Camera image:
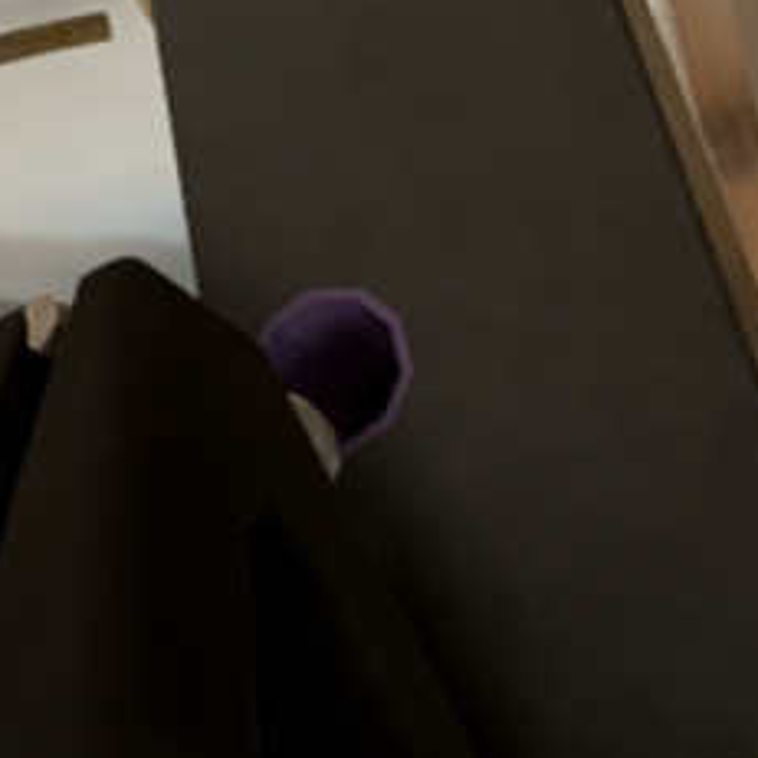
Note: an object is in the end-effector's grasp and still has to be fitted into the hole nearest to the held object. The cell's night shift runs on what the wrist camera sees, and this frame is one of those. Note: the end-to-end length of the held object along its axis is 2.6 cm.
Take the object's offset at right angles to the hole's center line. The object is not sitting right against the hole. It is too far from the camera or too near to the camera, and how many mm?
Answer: Too near to the camera, by 3.9 mm.
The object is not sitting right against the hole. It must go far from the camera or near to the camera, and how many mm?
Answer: Far from the camera, by 3.9 mm.
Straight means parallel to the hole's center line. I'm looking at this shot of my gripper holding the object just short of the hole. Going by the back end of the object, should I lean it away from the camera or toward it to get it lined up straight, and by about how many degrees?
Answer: Toward the camera, 12.4°
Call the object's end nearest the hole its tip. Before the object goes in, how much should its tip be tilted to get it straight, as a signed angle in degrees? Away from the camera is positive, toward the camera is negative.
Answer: +12.4°
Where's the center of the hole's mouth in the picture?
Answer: [327, 370]
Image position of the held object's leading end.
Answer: [316, 462]
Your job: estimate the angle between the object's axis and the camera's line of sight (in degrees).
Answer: 40.0
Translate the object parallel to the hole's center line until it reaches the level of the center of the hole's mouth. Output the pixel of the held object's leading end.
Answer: [333, 470]
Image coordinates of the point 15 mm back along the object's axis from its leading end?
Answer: [167, 389]
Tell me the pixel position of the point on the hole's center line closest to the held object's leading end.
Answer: [310, 359]
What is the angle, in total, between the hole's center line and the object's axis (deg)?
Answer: 12.4
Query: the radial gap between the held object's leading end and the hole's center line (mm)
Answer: 6.9
